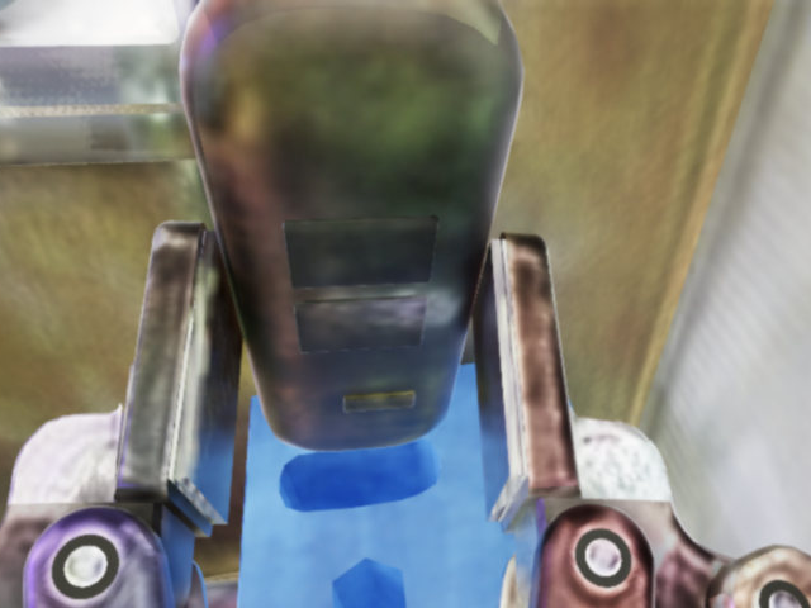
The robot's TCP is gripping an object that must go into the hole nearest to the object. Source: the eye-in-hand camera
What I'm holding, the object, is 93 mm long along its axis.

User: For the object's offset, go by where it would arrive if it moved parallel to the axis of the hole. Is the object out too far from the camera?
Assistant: No
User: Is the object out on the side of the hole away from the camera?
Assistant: No
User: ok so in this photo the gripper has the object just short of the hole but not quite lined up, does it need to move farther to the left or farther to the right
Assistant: farther to the left
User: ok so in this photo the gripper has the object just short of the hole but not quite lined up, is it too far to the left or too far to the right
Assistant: too far to the right
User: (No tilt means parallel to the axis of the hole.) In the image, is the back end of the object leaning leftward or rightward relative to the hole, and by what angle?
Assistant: Rightward, 6°
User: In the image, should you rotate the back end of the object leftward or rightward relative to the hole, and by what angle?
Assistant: Leftward, 6°
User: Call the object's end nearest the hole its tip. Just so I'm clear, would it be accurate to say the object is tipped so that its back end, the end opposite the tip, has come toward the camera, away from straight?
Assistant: Yes
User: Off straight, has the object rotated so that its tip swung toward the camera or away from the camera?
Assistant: Away from the camera
